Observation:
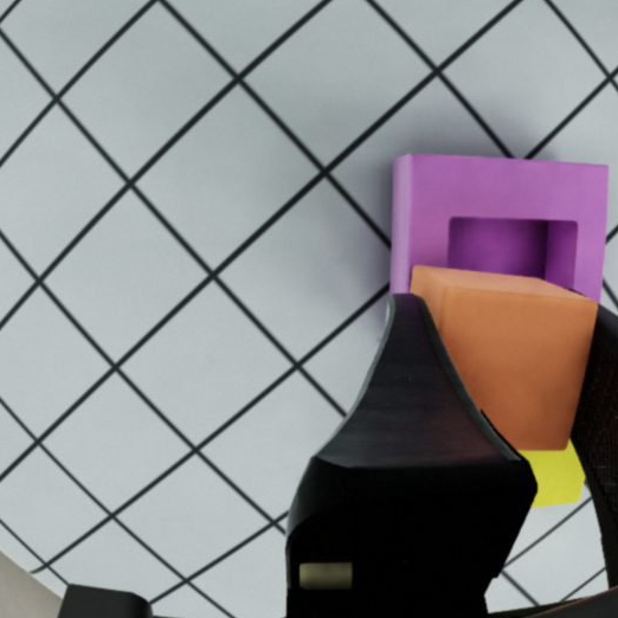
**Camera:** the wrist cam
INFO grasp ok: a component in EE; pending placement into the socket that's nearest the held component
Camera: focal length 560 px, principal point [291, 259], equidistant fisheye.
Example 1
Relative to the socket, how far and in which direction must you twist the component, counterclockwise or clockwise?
Twist it 5° counterclockwise.
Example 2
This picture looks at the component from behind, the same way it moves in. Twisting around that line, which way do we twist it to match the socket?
Counterclockwise.
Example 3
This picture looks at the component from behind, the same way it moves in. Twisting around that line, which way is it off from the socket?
Clockwise.
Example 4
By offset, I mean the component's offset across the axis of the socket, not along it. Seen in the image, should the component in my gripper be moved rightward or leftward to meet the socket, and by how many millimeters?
Rightward, 11 mm
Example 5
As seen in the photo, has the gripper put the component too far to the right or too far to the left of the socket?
It has put it too far to the left.
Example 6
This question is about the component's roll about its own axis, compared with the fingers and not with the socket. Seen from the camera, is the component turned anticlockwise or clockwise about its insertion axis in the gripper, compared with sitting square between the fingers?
Clockwise
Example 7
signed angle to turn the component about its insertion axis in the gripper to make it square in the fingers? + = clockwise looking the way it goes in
-6°
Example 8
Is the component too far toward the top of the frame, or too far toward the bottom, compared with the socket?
Too far toward the bottom
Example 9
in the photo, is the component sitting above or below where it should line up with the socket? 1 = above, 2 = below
2
